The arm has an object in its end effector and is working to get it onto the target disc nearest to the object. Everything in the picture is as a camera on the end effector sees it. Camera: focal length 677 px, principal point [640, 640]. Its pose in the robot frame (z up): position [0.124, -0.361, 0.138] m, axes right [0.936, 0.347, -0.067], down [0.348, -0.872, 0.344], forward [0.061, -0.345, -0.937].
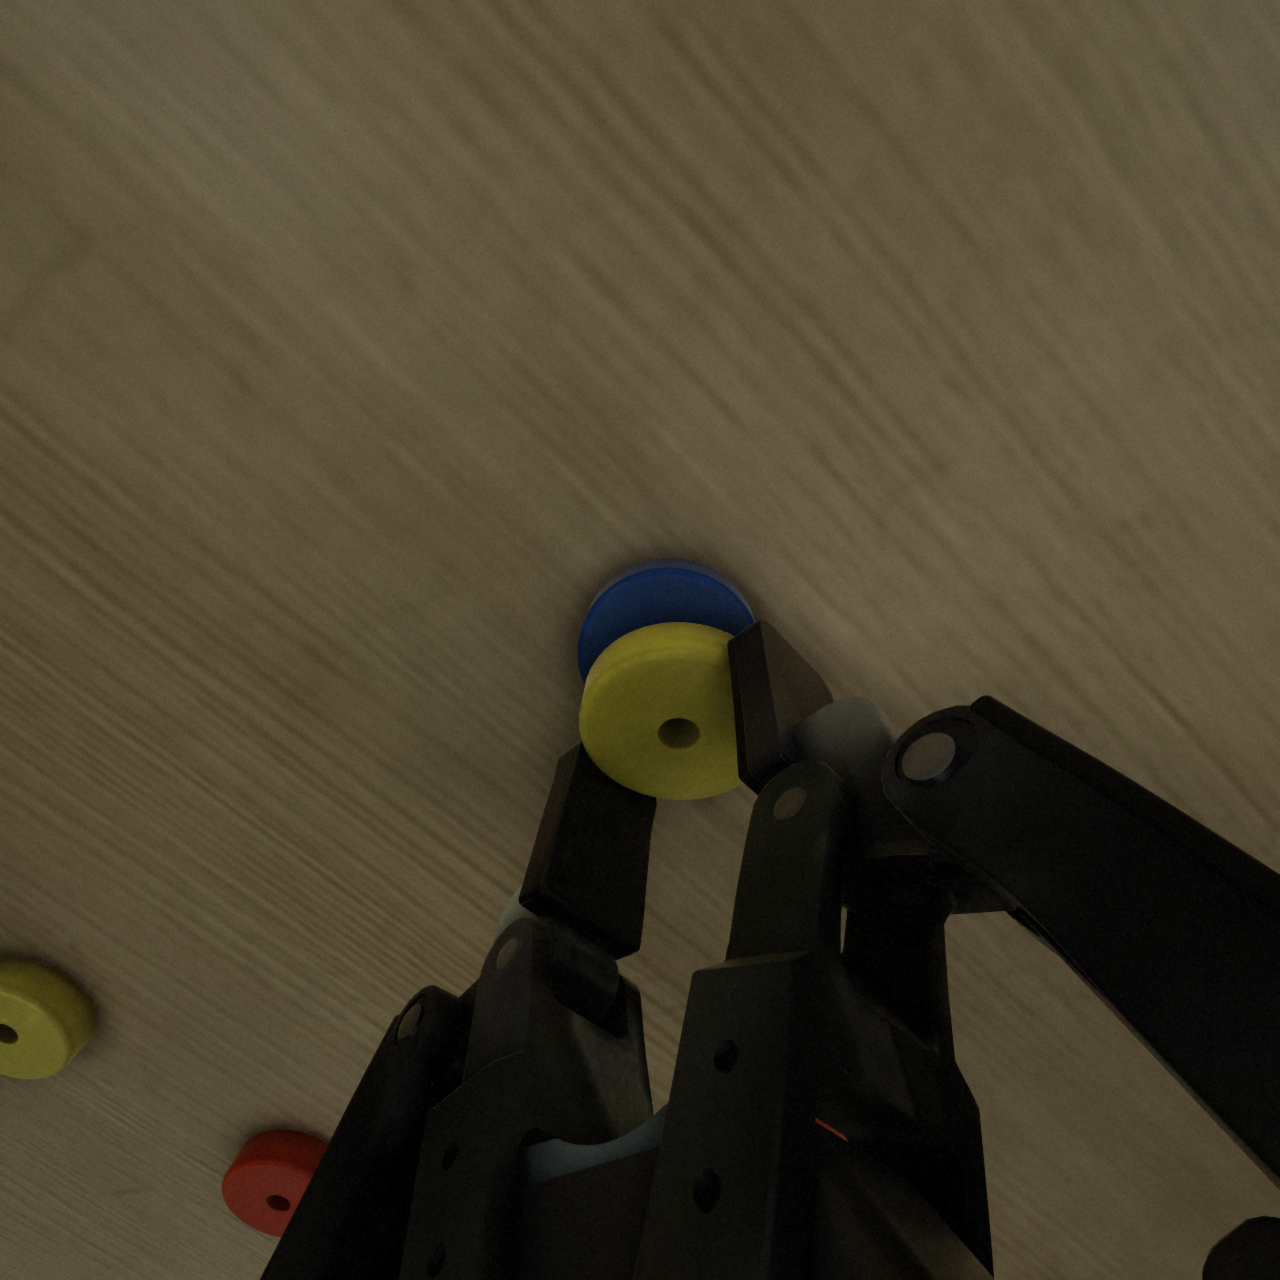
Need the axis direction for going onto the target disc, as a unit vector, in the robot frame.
[0.00, 0.00, -1.00]

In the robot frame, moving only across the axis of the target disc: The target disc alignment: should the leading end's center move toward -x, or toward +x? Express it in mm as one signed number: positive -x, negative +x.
4.1

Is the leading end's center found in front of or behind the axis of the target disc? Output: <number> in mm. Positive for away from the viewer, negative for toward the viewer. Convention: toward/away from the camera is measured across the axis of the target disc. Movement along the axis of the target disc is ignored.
5.3

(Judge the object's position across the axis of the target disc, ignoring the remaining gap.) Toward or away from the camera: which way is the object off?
Away from the camera

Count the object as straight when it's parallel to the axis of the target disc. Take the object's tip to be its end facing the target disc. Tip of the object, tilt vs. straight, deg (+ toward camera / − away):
15°

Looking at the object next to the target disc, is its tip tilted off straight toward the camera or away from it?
Its tip is tilted off toward the camera.

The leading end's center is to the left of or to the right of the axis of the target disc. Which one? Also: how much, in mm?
Right, 2.5 mm

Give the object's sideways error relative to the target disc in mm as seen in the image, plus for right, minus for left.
+2.5 mm

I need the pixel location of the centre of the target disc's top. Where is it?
[668, 659]

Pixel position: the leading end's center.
[678, 698]

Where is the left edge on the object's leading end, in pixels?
[585, 693]

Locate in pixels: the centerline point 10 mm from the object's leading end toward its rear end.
[677, 733]

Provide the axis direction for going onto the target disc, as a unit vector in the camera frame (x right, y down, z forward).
[0.07, -0.34, 0.94]

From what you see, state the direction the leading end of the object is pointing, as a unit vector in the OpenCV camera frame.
[0.06, -0.58, 0.82]

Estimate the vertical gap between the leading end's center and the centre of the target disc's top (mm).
6.7 mm

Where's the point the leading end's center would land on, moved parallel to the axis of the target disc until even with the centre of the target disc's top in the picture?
[679, 684]
